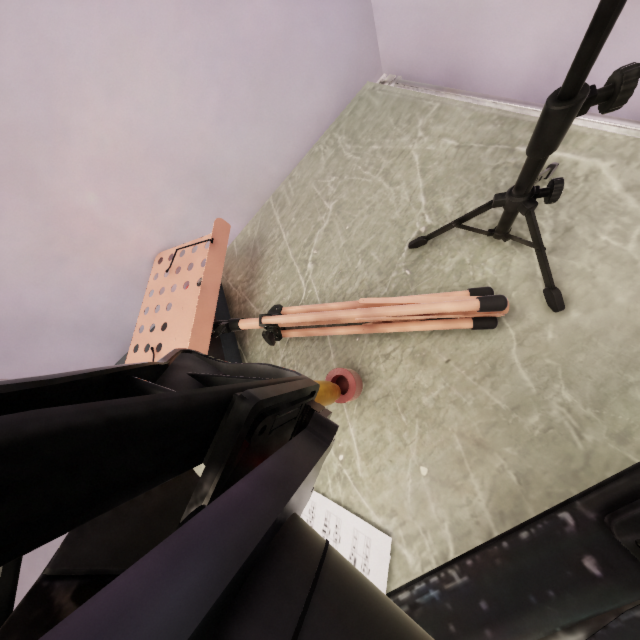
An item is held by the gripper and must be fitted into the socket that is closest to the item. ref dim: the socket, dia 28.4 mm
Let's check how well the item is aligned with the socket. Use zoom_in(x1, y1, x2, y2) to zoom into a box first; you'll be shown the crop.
zoom_in(280, 340, 380, 440)
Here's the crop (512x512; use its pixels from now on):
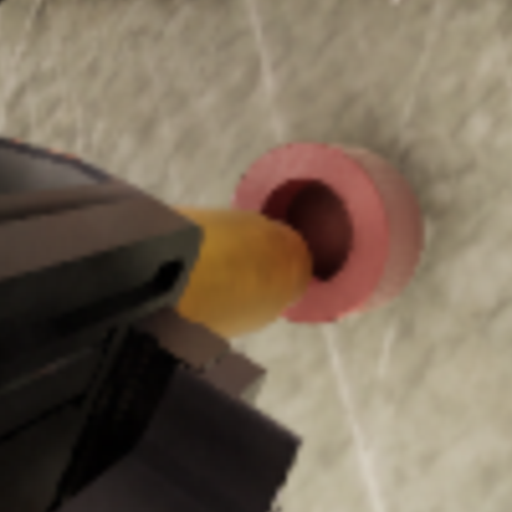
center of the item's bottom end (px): (273, 265)
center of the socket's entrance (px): (304, 230)
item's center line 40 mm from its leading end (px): (205, 274)
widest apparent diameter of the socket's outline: 109 px
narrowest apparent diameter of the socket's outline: 95 px
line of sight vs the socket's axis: 22 deg
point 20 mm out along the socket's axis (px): (274, 232)
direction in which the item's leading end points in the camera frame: [0.47, 0.25, 0.85]
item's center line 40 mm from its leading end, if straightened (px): (206, 274)
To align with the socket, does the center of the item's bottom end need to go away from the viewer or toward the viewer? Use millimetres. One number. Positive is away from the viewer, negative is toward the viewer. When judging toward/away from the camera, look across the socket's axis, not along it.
-10
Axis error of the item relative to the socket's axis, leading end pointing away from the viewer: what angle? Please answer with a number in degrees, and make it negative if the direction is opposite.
0
